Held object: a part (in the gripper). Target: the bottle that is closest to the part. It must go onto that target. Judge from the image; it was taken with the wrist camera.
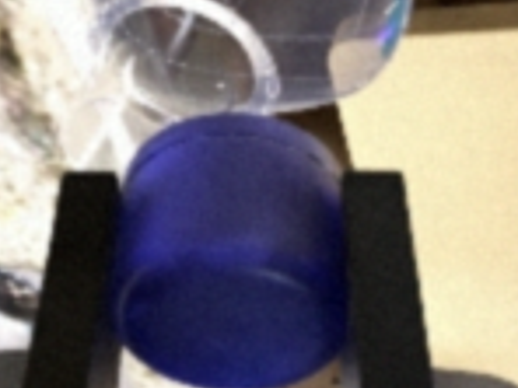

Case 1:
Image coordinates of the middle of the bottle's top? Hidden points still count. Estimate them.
(137, 154)
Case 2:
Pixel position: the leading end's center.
(233, 195)
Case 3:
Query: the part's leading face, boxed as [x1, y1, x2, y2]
[122, 111, 346, 266]
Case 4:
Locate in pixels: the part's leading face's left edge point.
(126, 167)
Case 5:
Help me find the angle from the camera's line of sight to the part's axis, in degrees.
45.9°
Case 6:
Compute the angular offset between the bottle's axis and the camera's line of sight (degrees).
51.0°
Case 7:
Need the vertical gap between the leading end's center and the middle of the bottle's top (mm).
4.8 mm
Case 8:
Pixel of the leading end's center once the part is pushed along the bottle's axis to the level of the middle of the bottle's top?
(242, 170)
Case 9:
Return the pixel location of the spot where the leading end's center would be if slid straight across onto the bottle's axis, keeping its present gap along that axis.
(125, 177)
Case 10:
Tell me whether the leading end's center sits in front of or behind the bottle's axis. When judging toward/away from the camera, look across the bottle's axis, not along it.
In front
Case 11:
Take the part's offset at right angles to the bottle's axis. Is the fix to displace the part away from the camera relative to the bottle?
Yes
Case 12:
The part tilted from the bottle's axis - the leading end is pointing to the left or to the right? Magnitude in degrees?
Left, 13.1°
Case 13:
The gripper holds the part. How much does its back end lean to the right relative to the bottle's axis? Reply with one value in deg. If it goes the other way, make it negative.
13.1
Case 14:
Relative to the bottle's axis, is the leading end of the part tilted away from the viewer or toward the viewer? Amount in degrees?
Away, 7.7°
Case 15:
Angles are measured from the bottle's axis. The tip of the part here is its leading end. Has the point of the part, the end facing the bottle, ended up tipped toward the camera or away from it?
Away from it
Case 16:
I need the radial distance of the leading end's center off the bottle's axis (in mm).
16.1 mm
